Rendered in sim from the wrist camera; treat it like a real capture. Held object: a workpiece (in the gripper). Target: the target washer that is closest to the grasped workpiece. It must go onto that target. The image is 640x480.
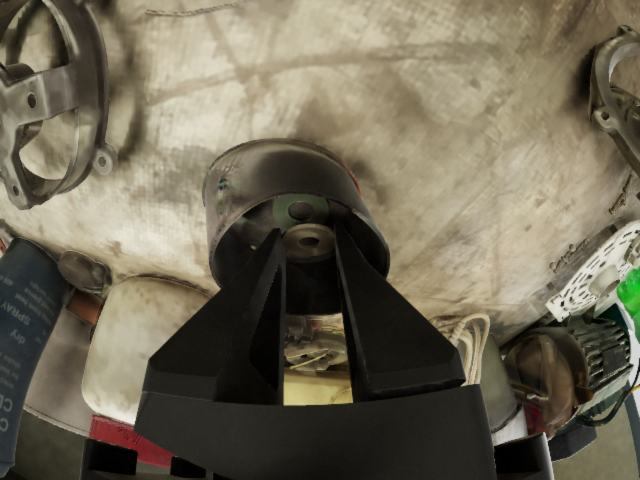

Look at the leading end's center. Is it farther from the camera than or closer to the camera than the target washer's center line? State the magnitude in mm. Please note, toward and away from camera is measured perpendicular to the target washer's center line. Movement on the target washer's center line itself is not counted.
2.4 mm farther
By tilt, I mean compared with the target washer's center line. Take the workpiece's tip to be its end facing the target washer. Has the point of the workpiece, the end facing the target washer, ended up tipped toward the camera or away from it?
Toward the camera
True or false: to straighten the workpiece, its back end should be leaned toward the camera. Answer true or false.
true
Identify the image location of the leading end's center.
(308, 239)
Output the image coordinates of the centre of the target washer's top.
(301, 211)
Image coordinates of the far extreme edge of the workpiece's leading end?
(308, 253)
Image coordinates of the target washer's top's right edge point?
(330, 211)
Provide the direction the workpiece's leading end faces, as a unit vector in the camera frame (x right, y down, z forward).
[-0.04, -0.85, 0.53]
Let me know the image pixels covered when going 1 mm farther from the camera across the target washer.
1.7
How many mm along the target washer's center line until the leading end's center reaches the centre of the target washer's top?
14.9 mm
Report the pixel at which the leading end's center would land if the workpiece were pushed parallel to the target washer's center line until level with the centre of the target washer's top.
(308, 215)
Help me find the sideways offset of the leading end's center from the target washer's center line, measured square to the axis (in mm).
4.1
